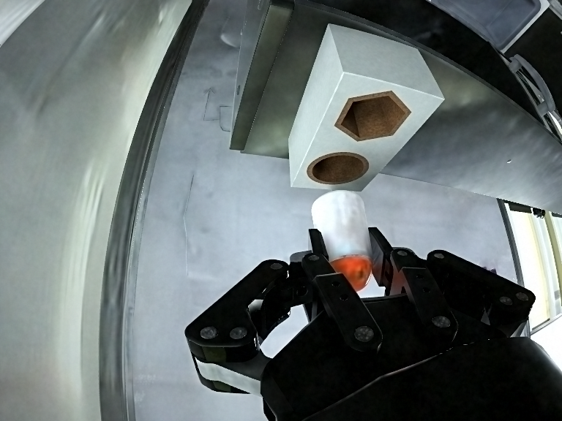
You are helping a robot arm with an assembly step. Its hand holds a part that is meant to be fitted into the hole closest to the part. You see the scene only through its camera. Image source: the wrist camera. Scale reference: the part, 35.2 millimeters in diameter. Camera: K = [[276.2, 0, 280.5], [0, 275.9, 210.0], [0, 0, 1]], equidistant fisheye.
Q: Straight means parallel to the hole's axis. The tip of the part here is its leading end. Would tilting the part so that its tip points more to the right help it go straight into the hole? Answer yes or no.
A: yes
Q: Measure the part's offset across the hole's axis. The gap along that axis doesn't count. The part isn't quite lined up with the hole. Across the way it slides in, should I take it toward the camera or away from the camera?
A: toward
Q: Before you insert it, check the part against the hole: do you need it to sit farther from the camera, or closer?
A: Closer
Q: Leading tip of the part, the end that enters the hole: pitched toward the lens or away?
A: Away
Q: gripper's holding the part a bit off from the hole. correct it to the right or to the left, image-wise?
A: to the right
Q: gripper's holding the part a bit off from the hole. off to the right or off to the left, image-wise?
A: to the left
